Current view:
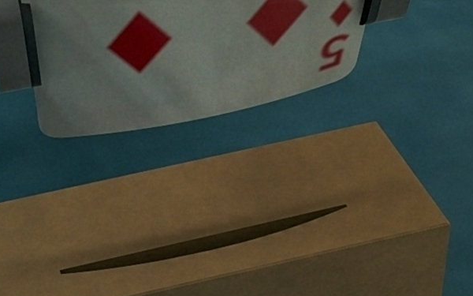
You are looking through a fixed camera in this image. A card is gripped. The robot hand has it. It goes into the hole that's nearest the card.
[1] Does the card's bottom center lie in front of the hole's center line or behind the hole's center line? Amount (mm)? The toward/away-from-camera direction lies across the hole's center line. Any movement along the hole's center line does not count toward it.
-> 0.3 mm behind
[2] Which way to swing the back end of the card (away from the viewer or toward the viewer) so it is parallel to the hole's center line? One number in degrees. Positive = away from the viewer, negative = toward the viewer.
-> 18
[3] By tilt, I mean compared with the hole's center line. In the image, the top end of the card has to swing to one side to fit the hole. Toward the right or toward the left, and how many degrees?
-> Toward the left, 5°
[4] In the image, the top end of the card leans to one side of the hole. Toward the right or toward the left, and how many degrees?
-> Toward the right, 5°
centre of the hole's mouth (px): (208, 243)
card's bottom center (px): (201, 111)
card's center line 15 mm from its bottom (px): (205, 52)
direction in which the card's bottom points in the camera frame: [0.01, 0.51, 0.86]
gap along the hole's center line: 29.5 mm
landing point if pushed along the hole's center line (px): (210, 242)
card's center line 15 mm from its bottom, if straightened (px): (196, 34)
